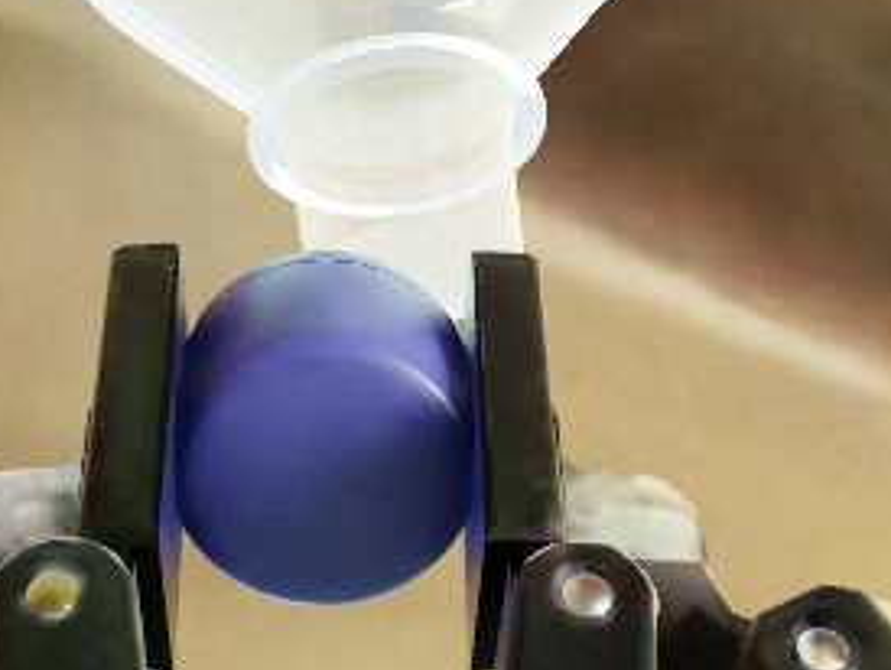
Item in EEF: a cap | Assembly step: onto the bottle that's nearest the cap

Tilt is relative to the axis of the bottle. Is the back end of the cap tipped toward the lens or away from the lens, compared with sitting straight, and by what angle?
Toward the lens, 37.4°
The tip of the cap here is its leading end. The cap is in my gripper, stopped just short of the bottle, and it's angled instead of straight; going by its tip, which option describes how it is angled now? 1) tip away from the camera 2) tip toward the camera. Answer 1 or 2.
1
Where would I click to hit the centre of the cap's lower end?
(325, 378)
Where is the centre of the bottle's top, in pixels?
(417, 275)
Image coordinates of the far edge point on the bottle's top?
(421, 327)
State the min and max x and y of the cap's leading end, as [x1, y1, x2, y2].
[182, 245, 467, 503]
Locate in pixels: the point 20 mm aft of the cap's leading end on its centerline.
(324, 471)
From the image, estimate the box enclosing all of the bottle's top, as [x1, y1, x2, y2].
[310, 217, 525, 328]
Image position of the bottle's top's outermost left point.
(308, 288)
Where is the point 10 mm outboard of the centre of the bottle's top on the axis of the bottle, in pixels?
(429, 358)
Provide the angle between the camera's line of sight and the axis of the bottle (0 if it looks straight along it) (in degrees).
59.7°
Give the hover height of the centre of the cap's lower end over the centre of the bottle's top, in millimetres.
11.2 mm
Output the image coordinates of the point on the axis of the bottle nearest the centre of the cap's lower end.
(430, 368)
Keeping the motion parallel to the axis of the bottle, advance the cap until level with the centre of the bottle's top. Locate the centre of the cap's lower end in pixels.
(315, 284)
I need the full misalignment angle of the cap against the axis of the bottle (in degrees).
37.5°
